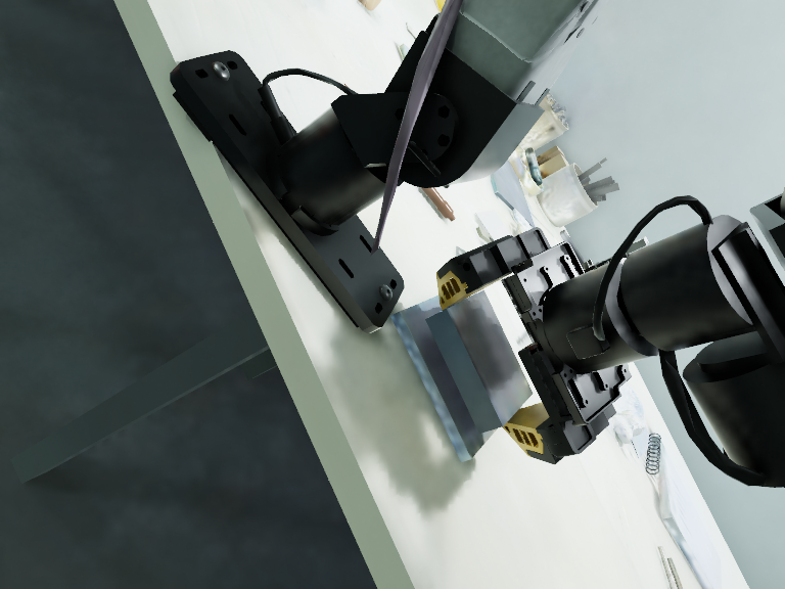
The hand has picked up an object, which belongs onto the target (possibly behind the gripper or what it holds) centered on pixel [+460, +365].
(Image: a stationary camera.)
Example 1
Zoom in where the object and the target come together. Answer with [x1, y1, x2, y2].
[280, 220, 630, 570]
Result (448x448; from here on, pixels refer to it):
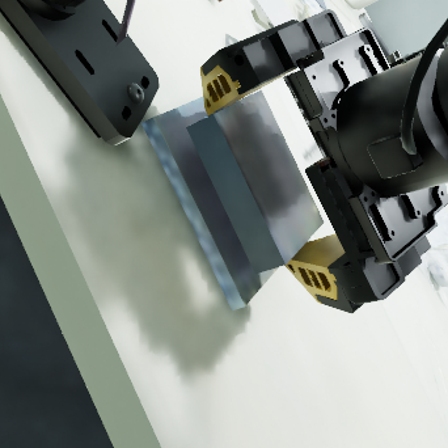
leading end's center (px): (245, 181)
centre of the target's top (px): (231, 186)
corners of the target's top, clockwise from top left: (152, 115), (219, 89), (297, 246), (245, 307)
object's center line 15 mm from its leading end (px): (265, 173)
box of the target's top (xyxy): [152, 89, 297, 307]
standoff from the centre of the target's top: 14.6 mm
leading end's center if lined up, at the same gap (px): (250, 178)
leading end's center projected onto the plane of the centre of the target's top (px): (225, 190)
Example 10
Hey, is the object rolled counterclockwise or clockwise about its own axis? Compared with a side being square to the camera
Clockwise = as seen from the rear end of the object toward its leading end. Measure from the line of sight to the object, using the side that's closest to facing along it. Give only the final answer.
counterclockwise
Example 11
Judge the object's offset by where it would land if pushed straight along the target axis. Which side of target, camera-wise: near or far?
Near.
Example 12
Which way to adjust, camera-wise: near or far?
Far.
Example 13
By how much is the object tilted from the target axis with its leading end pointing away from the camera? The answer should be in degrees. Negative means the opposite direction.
4.0
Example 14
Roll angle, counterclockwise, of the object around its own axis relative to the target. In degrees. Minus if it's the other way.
-0.3
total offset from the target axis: 9.2 mm
